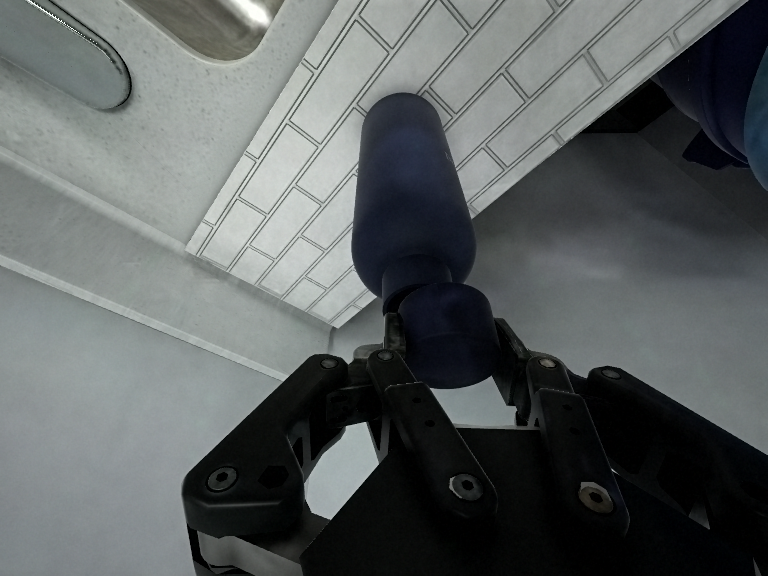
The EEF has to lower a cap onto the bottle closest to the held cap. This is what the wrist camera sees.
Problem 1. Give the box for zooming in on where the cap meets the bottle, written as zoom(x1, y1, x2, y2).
zoom(340, 180, 570, 410)
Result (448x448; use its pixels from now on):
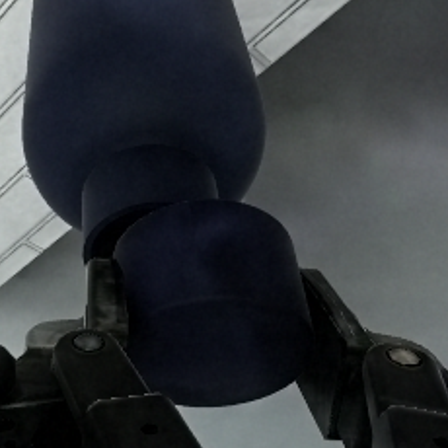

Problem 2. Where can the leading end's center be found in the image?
(201, 259)

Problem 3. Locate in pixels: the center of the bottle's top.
(155, 254)

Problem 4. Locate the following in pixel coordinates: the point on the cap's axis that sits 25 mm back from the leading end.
(212, 349)

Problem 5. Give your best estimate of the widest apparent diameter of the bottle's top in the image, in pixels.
145 px

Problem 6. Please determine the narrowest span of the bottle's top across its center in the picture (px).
96 px

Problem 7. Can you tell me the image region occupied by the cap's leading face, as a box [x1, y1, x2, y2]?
[112, 196, 293, 312]

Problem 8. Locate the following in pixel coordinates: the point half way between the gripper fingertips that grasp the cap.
(198, 297)

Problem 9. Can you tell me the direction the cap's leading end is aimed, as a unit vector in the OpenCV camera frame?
[0.02, -0.72, 0.69]

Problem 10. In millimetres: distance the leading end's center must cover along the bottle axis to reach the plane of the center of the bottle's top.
8.5 mm

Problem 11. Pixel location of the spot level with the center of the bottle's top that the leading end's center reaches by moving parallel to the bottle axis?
(197, 233)

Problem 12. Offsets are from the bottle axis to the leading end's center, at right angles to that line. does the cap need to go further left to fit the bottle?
yes

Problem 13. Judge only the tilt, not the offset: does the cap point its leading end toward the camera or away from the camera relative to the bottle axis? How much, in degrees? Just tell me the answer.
Toward, 1°

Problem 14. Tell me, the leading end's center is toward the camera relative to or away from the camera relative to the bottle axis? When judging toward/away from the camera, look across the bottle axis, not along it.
Toward

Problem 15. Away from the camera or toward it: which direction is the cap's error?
Toward the camera.

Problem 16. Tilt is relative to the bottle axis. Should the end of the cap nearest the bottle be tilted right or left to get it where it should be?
left

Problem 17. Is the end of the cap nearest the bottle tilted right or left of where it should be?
right
